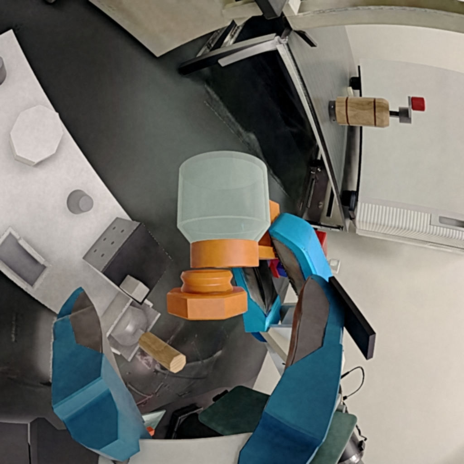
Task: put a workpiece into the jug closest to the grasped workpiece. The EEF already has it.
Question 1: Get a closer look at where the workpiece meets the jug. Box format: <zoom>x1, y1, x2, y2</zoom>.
<zoom>120, 220, 260, 360</zoom>
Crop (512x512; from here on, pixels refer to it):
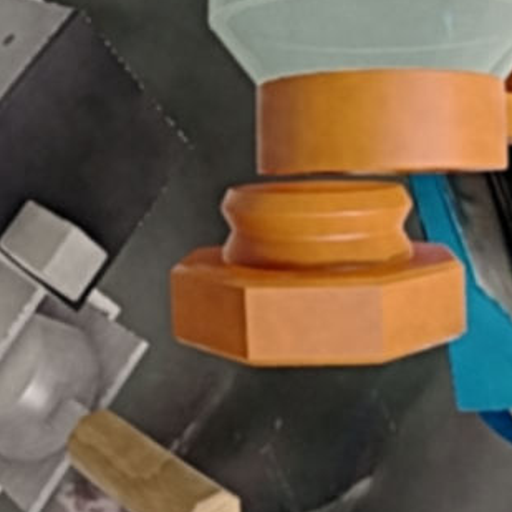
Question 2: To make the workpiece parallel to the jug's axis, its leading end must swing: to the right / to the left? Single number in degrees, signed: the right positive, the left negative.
0
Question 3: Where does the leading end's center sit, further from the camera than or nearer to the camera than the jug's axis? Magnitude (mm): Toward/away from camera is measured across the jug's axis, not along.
Hard to tell from this view: somewhere between 7.0 mm nearer and 19.0 mm further. I'd look again from closer, or from another side.
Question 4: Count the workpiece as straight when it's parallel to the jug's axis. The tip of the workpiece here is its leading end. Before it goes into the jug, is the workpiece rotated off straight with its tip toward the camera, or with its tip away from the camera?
It's rotated with its tip toward the camera.
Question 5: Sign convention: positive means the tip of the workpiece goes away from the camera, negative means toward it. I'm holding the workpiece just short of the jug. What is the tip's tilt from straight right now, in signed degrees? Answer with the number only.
-4
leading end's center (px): (315, 187)
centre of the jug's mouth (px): (382, 171)
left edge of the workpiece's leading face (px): (225, 188)
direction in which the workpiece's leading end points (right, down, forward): [-0.03, -0.99, 0.10]
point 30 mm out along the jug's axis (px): (387, 356)
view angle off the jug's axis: 89°
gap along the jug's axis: 2.3 mm
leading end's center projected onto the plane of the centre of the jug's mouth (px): (315, 172)
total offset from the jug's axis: 10.9 mm
